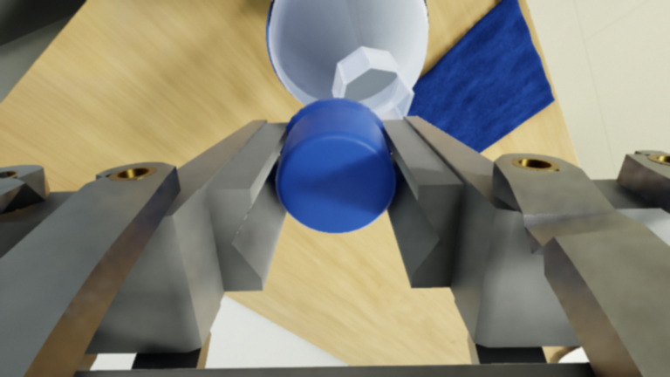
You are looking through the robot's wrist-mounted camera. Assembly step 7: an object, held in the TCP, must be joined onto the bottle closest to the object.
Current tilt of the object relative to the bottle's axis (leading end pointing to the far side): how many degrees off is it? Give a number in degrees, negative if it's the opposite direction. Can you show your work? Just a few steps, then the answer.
If it were straight, the object would be seen about 33° from end-on
It's seen about 25° from end-on
Its rear end leans 33 - 25 = 8° to the near side, so its leading end points to the far side
Final answer: +8

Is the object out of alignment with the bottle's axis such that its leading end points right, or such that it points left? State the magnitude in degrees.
right, 3 degrees

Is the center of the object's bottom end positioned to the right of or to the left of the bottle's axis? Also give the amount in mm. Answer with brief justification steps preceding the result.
Leading end at (335, 151), bottle at (375, 102)
Gap along the axis ≈ 22.4 mm
Pushed straight on, it lands at (329, 118)
Its miss has a component of 48.2 px left
Scale that way ≈ 2.81 px/mm
Offset = 48.2 / 2.81 = 17.2 mm
Final answer: left, 17.2 mm

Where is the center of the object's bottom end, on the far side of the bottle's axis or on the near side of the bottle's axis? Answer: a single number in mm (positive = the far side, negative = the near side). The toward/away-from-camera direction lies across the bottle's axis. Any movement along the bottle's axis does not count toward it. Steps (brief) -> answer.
Leading end at (335, 151), bottle at (375, 102)
Gap along the axis ≈ 22.4 mm
Pushed straight on, it lands at (329, 118)
Its miss has a component of 1.2 px to the far side
Scale that way ≈ 2.54 px/mm
Offset = 1.2 / 2.54 = 0.5 mm
Final answer: +0.5
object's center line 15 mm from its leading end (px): (335, 175)
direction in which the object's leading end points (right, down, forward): [0.00, -0.52, 0.85]
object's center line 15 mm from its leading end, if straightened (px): (340, 180)
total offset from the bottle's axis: 17.2 mm
